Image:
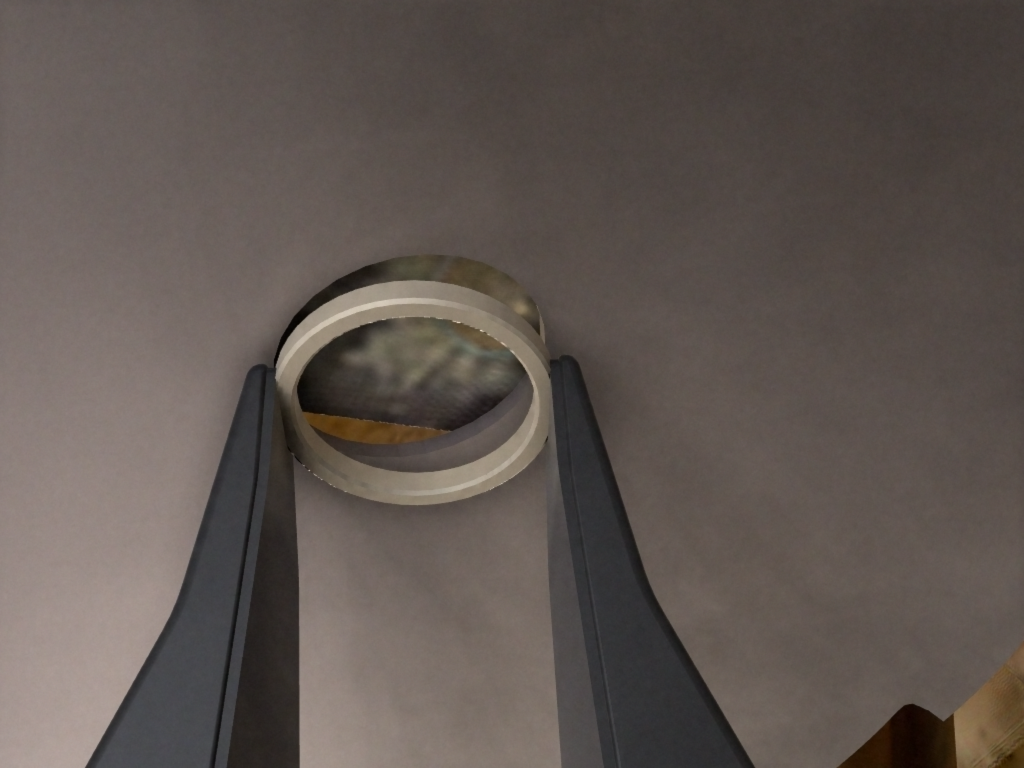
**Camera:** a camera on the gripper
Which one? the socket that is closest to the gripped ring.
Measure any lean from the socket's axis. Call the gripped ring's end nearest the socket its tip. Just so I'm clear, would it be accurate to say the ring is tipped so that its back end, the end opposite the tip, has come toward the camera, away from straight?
Yes
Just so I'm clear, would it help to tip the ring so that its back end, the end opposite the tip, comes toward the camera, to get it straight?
No
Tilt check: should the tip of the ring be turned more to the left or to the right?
left
